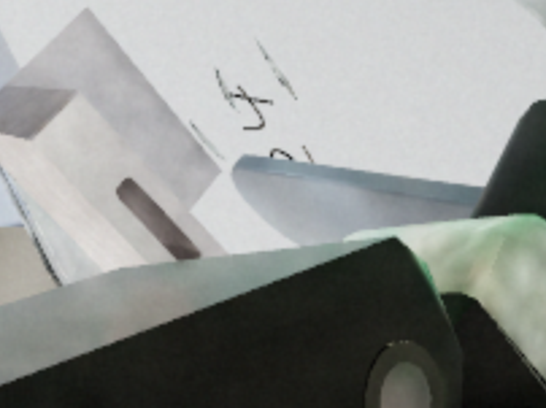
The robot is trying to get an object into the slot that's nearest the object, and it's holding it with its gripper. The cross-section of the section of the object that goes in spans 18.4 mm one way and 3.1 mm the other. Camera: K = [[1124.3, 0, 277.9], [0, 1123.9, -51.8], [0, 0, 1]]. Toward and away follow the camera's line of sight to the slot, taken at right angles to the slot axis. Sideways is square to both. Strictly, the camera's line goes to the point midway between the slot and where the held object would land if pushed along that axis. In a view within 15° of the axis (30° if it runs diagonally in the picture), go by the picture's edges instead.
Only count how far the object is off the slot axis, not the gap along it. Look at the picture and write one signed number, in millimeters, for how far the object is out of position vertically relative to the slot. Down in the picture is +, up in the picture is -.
-7 mm
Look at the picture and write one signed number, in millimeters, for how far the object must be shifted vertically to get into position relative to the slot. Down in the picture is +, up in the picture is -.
+7 mm
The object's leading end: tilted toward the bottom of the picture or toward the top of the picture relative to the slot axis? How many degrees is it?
3.7° down
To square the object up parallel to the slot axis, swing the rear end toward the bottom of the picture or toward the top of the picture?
down
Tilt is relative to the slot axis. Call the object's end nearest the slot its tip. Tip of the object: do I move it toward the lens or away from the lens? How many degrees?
Away from the lens, 5.5°
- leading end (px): (254,200)
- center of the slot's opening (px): (159,223)
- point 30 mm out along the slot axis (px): (238,250)
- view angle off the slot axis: 23.0°
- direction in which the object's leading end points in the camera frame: [-0.56, 0.12, 0.82]
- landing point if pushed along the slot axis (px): (169,180)
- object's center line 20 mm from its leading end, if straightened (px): (325,217)
